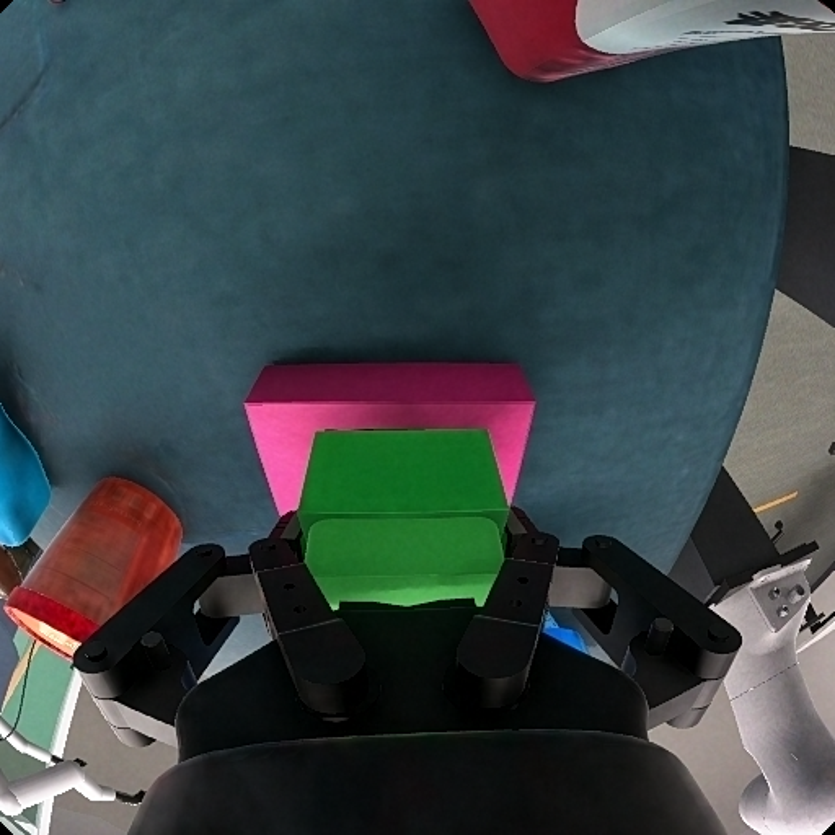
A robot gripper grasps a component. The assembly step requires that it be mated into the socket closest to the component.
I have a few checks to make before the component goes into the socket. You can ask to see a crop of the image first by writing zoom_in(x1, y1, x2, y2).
zoom_in(180, 170, 650, 640)
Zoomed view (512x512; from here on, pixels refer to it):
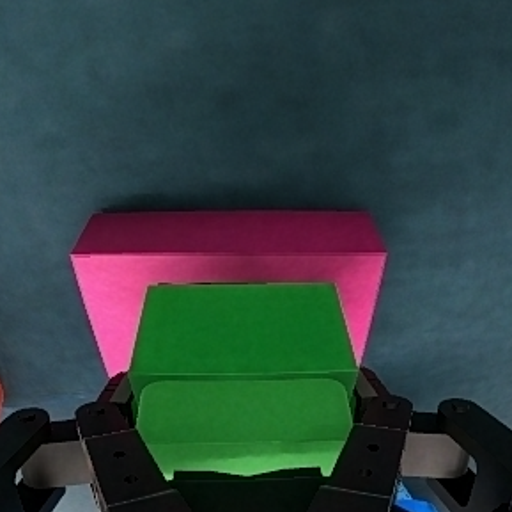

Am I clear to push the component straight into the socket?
No. Shift the component 21.8 mm to the far side. Then slide it straight in.
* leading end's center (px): [242, 348]
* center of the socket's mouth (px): [242, 341]
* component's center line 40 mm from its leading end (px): [244, 442]
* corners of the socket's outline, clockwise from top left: [156, 282], [326, 282], [310, 386], [176, 387]
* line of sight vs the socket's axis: 47°
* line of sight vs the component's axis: 48°
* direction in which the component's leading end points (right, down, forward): [-0.04, -0.61, 0.79]
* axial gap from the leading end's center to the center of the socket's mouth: 24.0 mm
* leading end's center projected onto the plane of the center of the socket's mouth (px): [242, 305]
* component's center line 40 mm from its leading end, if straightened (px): [242, 442]
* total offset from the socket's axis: 21.8 mm
